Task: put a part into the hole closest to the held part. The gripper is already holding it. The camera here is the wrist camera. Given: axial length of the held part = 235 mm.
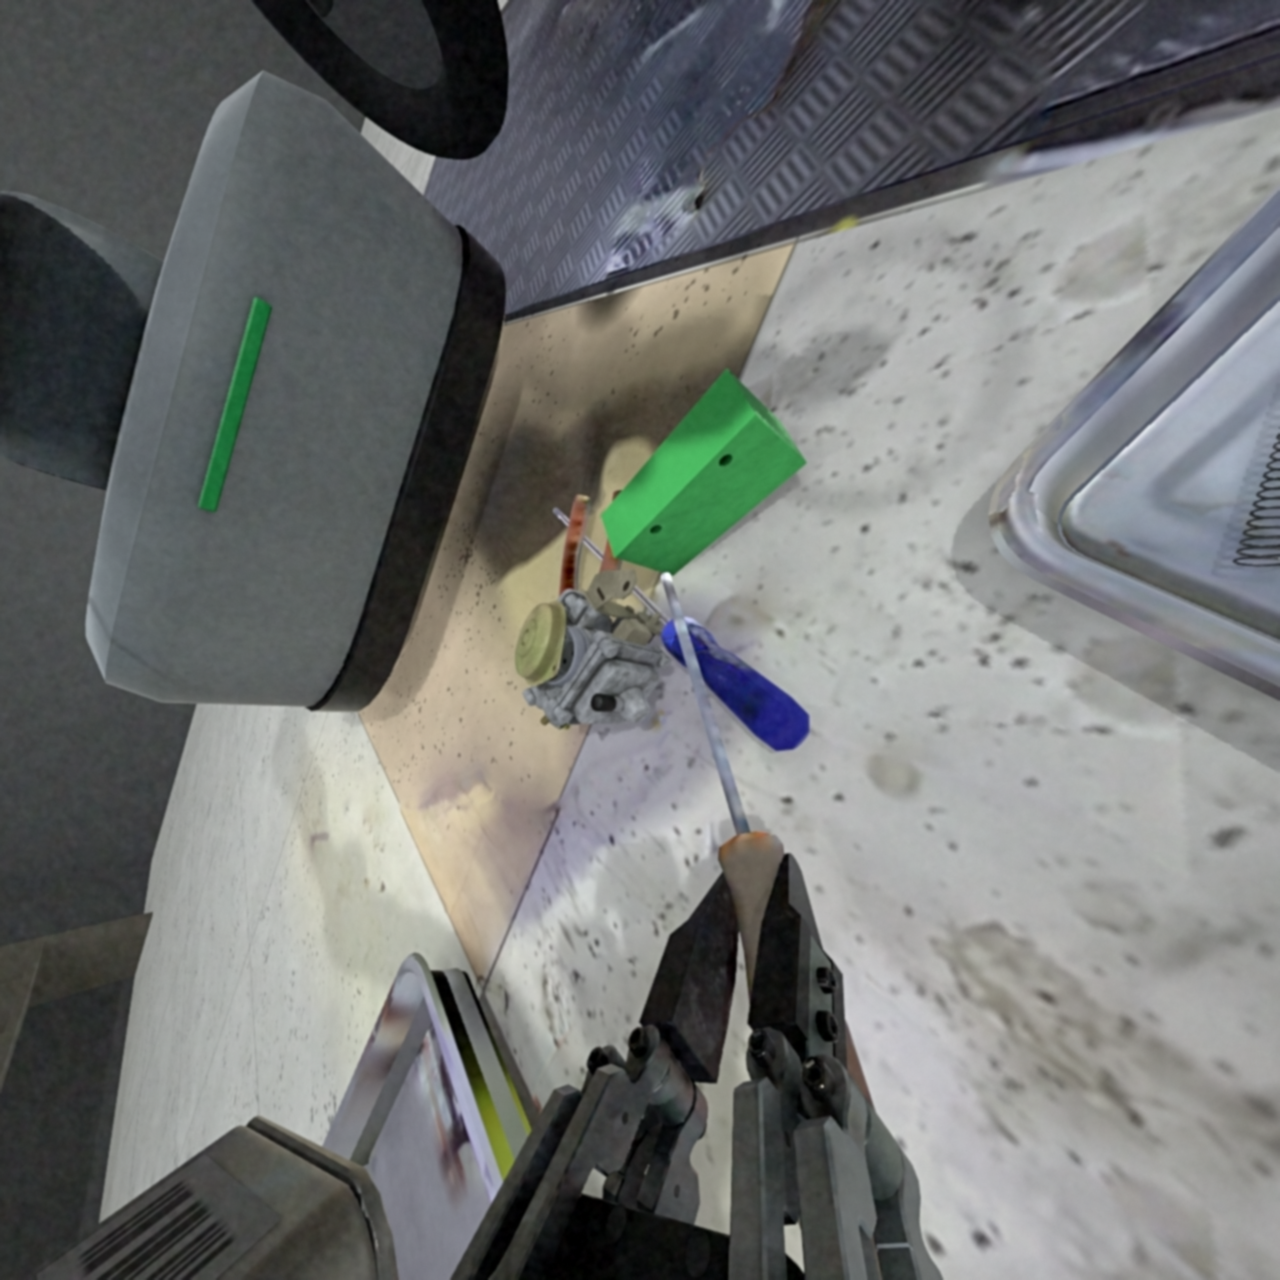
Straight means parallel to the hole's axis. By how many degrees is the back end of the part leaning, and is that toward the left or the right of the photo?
3.7°, toward the left.
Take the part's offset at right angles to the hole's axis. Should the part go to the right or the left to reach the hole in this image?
The right
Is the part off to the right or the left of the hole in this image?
The left
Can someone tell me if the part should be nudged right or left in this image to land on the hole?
It should be nudged right.
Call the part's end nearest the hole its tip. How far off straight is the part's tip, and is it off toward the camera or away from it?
8.6°, away from the camera
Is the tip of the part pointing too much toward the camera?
No
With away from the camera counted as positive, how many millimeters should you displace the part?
-8.0 mm
